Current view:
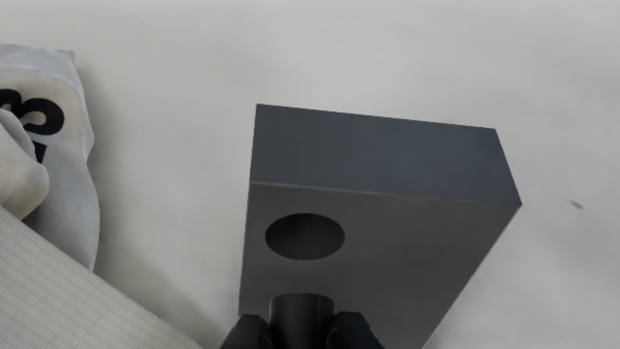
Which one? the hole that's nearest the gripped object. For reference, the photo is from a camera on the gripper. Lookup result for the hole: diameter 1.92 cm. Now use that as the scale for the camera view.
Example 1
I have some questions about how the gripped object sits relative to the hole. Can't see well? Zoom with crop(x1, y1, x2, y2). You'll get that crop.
crop(200, 119, 430, 349)
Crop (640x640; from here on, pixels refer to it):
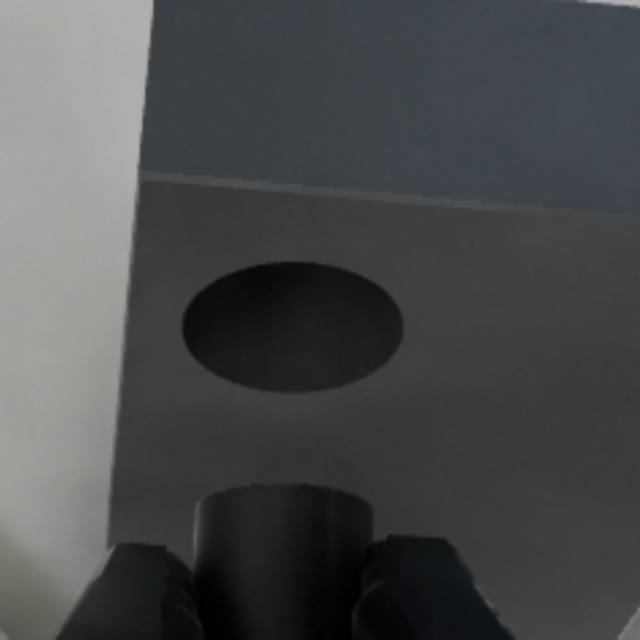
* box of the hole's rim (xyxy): [181, 261, 403, 393]
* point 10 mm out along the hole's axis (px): (293, 431)
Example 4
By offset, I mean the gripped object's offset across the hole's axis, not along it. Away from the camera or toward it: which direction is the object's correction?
Toward the camera.
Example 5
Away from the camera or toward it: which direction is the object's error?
Away from the camera.
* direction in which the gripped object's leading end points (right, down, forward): [0.01, -0.88, 0.48]
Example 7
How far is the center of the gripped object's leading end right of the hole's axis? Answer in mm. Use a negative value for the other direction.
-0.6
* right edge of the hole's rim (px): (403, 331)
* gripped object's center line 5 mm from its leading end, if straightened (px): (285, 564)
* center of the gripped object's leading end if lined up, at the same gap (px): (293, 490)
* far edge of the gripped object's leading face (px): (286, 530)
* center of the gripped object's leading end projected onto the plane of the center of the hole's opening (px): (286, 348)
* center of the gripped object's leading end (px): (285, 507)
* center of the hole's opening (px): (292, 331)
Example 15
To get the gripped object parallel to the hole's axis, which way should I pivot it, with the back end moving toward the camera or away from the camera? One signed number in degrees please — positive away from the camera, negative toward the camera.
-13.9
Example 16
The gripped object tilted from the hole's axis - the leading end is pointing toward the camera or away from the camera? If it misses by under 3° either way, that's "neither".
toward
